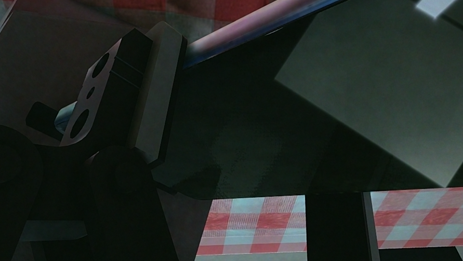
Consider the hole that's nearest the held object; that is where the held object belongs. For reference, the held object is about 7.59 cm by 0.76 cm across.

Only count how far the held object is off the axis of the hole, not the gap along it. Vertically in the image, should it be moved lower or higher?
Higher
